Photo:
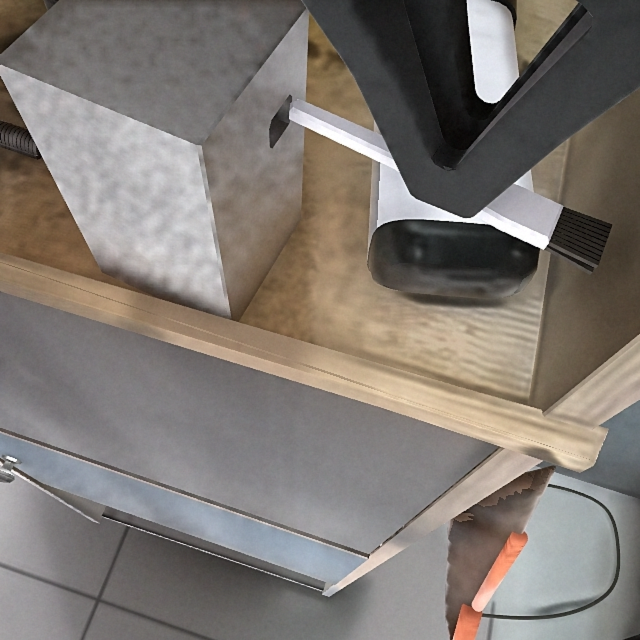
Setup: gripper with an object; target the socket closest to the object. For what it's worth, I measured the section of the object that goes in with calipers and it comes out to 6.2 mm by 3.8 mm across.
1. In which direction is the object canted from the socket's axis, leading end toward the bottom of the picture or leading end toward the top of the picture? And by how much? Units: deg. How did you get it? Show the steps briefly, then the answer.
Leading end at [290, 107]
50 mm back along its center line: [496, 200]
If it were straight, that would be at [502, 189]
The difference has a component of 12.4 px toward the bottom of the picture
At about 4.94 px/mm, that's 12.4 / 4.94 = 2.5 mm
Its tail end leans asin(2.5 / 50) = 3° that way, so its leading end points toward the top of the picture
Answer: up, 3°
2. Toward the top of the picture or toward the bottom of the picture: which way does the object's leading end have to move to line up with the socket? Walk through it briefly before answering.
Leading end at [290, 107], socket at [280, 121]
Gap along the axis ≈ 0.1 mm
Pushed straight in, it lands at [289, 107]
Its miss has a component of 16.9 px toward the top of the picture
Scale that way ≈ 4.69 px/mm
Offset = 16.9 / 4.69 = 3.6 mm
Answer: down
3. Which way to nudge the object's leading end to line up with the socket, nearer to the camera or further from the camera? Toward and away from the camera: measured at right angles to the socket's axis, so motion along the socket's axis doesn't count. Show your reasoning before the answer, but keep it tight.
Leading end at [290, 107], socket at [280, 121]
Gap along the axis ≈ 0.1 mm
Pushed straight in, it lands at [289, 107]
Its miss has a component of 3.7 px further from the camera
Scale that way ≈ 1.47 px/mm
Offset = 3.7 / 1.47 = 2.5 mm
Answer: nearer
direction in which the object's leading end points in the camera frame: [-0.88, -0.45, 0.14]
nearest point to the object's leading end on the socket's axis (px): [281, 121]
